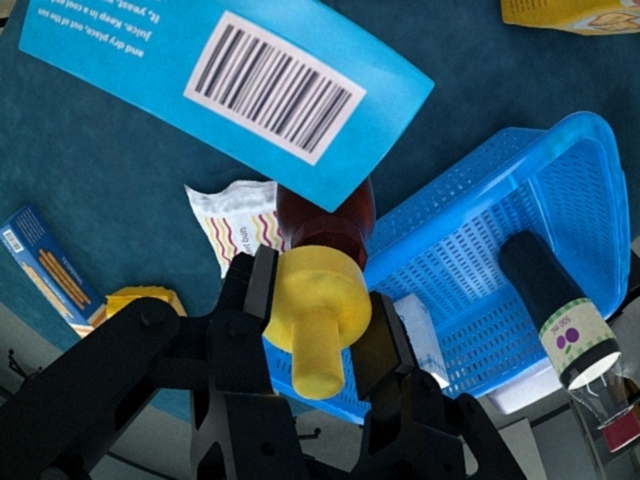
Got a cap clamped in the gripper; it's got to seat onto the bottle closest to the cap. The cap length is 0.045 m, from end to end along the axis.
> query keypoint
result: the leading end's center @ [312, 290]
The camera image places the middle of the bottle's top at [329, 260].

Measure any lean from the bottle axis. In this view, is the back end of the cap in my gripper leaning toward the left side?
No
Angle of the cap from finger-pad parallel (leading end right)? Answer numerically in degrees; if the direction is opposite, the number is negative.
-0.9
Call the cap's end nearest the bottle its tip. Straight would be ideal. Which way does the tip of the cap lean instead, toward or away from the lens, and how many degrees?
Away from the lens, 6.4°
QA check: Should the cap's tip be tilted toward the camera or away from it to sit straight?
The tip should be tilted 6.4° toward the camera.
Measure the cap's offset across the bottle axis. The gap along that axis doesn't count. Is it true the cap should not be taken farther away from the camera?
No
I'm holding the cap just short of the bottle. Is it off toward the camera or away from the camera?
It's off toward the camera.
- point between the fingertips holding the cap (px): [316, 298]
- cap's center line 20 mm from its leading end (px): [314, 327]
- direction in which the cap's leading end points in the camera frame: [-0.06, -0.49, 0.87]
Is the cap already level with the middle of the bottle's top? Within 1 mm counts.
no
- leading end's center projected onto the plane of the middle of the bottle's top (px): [312, 254]
